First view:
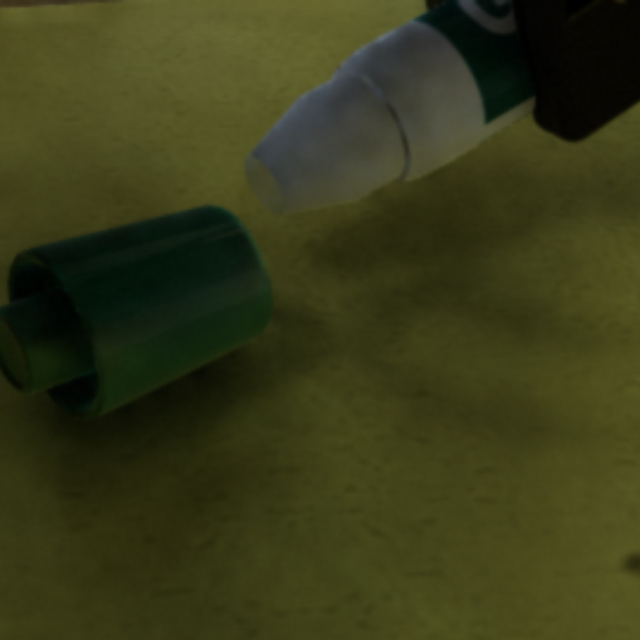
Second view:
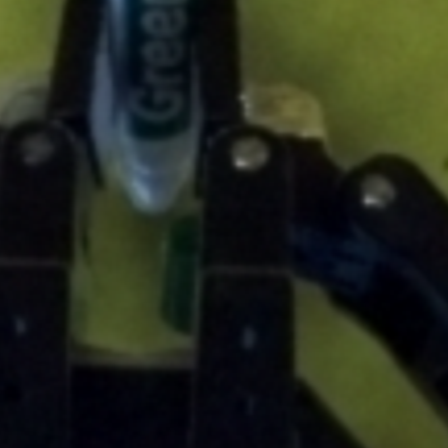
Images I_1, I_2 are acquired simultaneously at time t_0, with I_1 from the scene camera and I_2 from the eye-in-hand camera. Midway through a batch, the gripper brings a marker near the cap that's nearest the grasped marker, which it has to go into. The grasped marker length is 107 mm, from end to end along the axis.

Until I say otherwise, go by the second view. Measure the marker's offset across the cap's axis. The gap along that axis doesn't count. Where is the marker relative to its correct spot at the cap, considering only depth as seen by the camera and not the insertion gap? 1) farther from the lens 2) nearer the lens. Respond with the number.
2

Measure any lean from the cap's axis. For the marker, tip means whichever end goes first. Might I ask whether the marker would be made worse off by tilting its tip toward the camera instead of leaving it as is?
No

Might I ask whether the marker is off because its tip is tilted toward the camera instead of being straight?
No

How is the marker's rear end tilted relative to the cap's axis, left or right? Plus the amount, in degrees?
0.4° right

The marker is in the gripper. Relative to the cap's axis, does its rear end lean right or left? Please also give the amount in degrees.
0.4° right
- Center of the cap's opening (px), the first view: [232, 271]
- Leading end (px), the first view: [264, 185]
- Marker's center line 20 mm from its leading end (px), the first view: [391, 113]
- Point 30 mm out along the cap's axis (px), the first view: [431, 198]
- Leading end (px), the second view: [153, 198]
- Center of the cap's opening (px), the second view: [201, 235]
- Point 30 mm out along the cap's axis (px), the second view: [204, 121]
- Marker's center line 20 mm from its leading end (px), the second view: [152, 133]
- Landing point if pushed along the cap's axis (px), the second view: [153, 241]
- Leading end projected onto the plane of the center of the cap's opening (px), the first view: [180, 213]

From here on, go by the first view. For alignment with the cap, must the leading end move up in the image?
No

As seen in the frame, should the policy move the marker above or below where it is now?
Below
